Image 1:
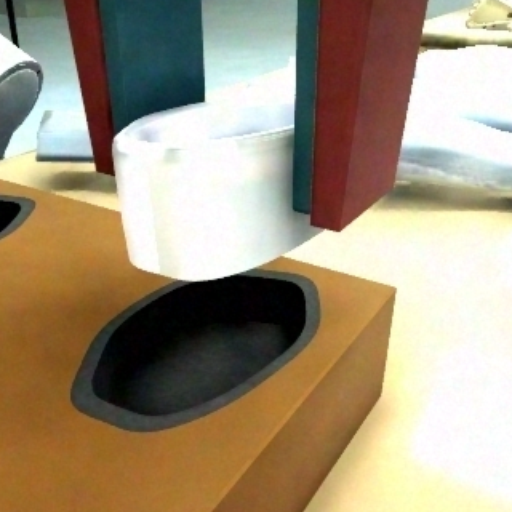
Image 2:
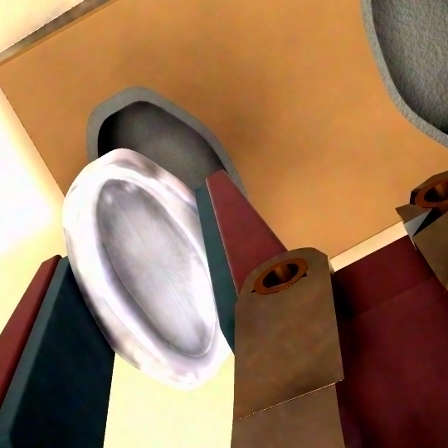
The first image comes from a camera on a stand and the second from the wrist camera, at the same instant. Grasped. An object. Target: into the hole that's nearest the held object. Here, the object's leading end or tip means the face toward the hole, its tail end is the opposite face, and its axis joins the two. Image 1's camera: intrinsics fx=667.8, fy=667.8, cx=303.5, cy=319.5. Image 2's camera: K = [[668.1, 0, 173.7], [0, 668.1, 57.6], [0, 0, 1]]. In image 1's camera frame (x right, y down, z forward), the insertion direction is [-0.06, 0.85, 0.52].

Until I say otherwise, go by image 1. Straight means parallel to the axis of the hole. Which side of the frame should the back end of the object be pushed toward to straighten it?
Right
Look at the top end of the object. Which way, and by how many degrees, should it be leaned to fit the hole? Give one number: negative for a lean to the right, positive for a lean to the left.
-2°
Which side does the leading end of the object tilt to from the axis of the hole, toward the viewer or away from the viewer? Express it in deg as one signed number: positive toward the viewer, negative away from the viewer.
-1
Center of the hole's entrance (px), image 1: (207,331)
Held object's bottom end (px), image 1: (246,213)
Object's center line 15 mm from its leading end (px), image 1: (244,119)
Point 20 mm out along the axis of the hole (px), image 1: (205,227)
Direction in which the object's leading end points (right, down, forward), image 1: [-0.03, 0.84, 0.53]
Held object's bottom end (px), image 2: (155,250)
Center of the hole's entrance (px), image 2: (170,193)
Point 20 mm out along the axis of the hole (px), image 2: (172,221)
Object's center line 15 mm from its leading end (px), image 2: (155,278)
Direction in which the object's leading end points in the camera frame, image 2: [-0.02, -0.06, 1.00]
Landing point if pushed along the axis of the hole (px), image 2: (156,215)
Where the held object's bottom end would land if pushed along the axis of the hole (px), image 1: (245,332)
